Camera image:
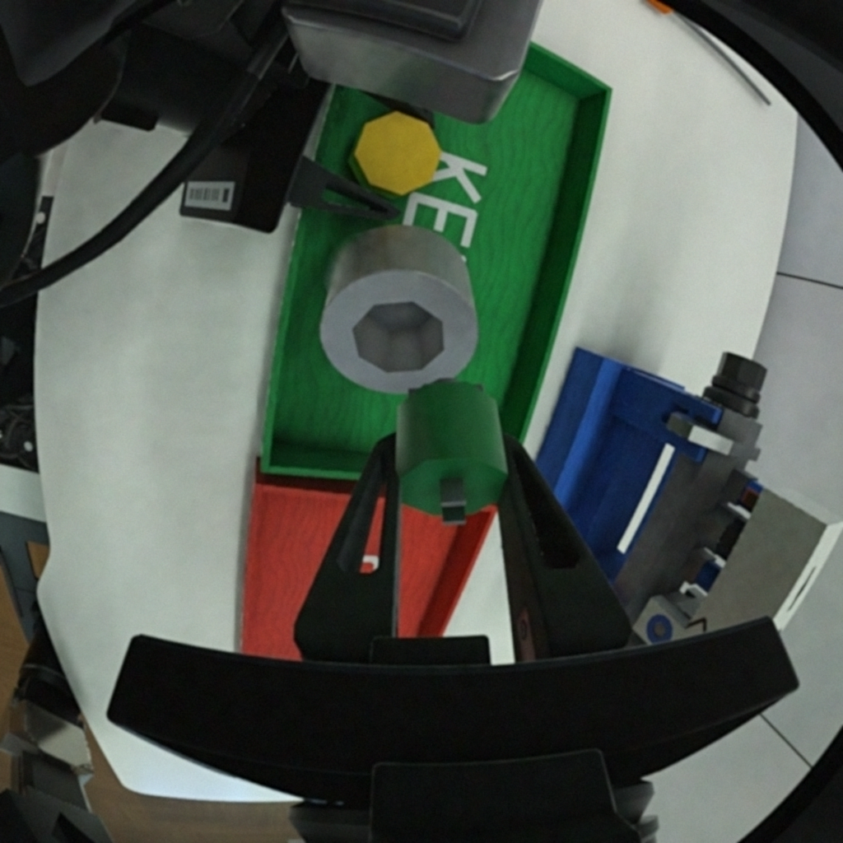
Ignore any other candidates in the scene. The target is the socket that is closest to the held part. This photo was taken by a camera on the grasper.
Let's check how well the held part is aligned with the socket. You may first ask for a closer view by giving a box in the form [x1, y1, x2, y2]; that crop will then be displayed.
[270, 260, 620, 610]
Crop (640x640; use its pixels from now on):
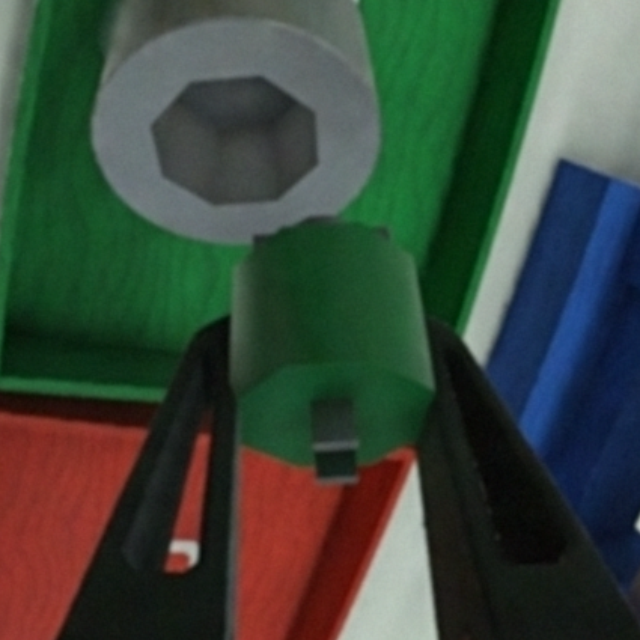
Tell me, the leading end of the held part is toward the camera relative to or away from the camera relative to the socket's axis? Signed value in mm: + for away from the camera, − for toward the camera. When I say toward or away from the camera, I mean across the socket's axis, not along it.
+3.2
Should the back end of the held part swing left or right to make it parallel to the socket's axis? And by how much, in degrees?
0 degrees
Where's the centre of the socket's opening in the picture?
(235, 145)
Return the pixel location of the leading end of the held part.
(321, 241)
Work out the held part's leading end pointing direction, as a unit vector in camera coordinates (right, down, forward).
[-0.01, -0.76, 0.65]
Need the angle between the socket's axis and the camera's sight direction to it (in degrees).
39 degrees
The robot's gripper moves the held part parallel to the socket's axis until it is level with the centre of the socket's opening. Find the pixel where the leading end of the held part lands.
(315, 156)
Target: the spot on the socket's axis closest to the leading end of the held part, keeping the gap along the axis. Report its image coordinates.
(232, 229)
